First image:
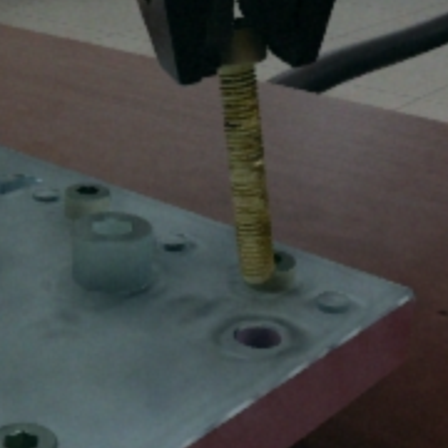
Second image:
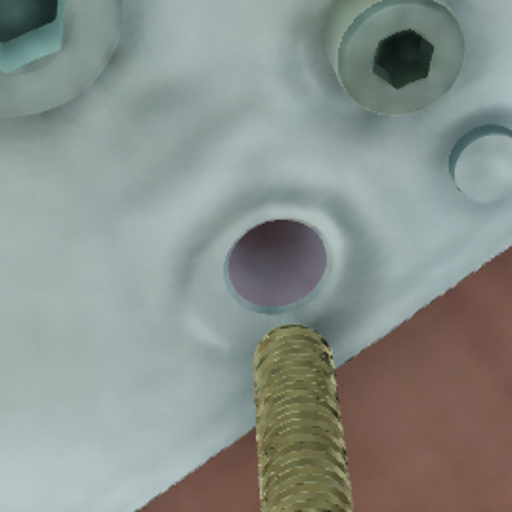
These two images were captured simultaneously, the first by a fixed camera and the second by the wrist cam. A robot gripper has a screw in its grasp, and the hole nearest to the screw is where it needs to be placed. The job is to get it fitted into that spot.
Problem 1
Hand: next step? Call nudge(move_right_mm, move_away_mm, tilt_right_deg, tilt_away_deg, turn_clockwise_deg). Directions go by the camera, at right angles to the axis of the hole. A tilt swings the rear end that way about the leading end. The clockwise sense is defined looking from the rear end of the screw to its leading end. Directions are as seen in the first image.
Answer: nudge(0.6, 0.6, 9, -2, 0)
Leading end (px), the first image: (258, 278)
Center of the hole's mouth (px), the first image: (259, 335)
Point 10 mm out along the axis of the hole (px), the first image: (263, 271)
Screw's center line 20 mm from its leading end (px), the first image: (244, 137)
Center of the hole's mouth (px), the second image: (278, 266)
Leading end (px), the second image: (292, 351)
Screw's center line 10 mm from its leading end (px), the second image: (300, 438)
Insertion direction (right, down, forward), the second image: [-0.21, -0.36, 0.91]
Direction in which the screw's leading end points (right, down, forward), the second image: [-0.07, -0.28, 0.96]
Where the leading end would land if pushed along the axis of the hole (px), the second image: (267, 272)
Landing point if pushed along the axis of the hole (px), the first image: (254, 337)
